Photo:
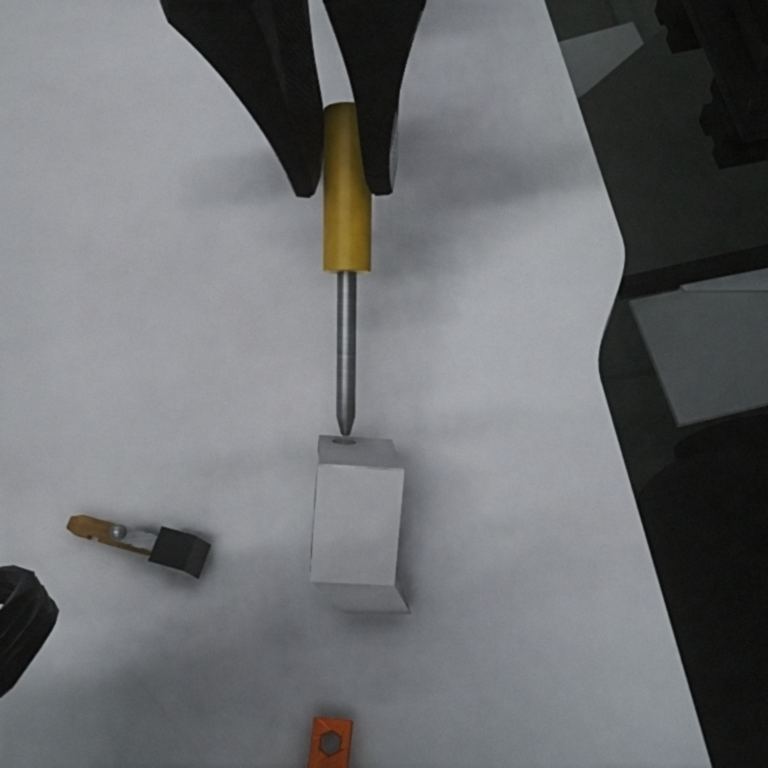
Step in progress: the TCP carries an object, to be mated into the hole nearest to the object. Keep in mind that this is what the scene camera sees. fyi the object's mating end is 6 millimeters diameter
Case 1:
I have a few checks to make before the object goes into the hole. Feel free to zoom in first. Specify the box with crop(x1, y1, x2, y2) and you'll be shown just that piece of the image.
crop(250, 340, 370, 460)
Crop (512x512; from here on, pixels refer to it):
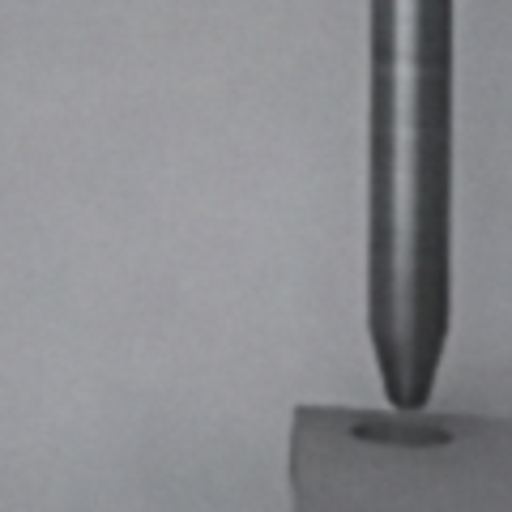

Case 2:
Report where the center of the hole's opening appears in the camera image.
(402, 434)

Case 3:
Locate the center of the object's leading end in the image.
(408, 407)

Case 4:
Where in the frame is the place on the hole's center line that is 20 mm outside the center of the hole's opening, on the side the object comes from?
(422, 164)

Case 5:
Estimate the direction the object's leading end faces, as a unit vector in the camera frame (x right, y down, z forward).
[-0.01, 1.00, 0.04]

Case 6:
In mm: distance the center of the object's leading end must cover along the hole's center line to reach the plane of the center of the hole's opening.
1.7 mm

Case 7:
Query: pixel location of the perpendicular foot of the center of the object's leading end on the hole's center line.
(404, 411)

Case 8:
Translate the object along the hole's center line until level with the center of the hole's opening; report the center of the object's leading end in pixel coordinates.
(406, 430)

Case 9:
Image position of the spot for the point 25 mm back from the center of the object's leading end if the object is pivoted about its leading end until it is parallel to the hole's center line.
(433, 70)

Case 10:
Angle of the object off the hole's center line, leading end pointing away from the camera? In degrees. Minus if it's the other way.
-6

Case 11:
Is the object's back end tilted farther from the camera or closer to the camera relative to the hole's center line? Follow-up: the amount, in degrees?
Farther, 6°

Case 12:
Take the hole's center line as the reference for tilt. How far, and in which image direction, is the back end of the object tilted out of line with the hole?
4° to the left

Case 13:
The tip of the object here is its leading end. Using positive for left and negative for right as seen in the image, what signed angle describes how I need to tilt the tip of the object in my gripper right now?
4°

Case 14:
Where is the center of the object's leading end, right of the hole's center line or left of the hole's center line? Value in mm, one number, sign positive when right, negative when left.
0.2
